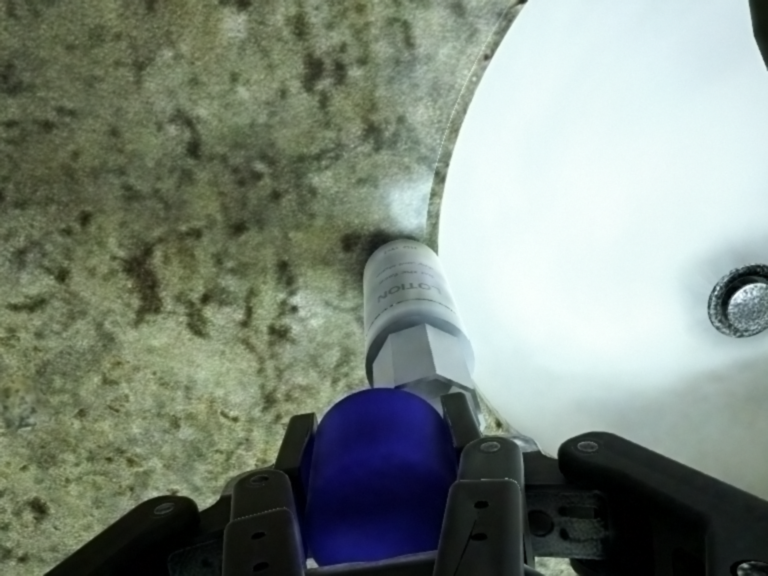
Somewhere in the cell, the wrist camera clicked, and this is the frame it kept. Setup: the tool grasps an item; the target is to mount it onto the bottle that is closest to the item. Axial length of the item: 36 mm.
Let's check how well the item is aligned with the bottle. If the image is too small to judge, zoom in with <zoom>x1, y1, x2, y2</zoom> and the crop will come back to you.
<zoom>190, 206, 560, 576</zoom>
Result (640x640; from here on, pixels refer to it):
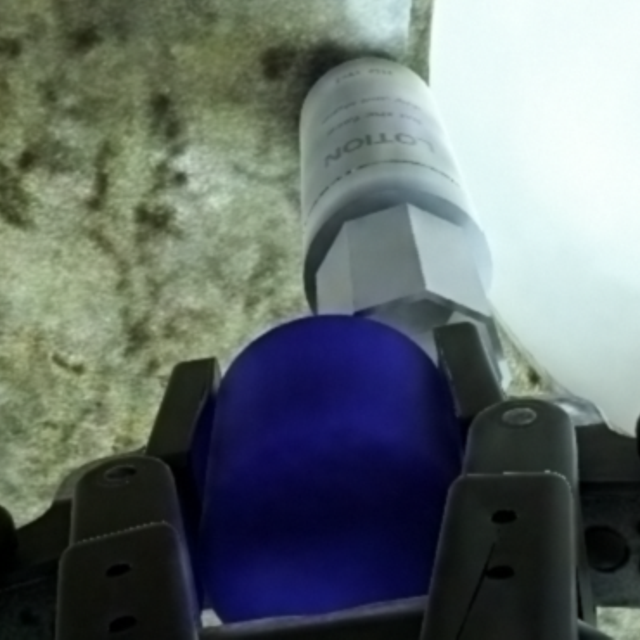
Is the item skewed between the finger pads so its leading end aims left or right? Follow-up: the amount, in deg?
right, 1°
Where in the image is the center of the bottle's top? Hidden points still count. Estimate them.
(417, 376)
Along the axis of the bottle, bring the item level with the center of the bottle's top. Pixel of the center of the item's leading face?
(330, 390)
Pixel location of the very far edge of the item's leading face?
(347, 516)
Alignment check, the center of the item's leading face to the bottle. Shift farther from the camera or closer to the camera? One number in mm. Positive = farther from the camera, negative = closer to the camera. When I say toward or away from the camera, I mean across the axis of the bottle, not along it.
-0.6
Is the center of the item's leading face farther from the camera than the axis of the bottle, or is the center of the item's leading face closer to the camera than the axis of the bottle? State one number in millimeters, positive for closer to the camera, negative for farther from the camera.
-0.6
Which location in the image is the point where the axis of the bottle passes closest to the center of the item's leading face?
(422, 404)
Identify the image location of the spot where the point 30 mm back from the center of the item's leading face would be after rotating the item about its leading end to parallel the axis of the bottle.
(341, 558)
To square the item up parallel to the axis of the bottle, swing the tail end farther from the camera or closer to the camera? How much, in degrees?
farther, 1°
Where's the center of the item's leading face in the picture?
(332, 419)
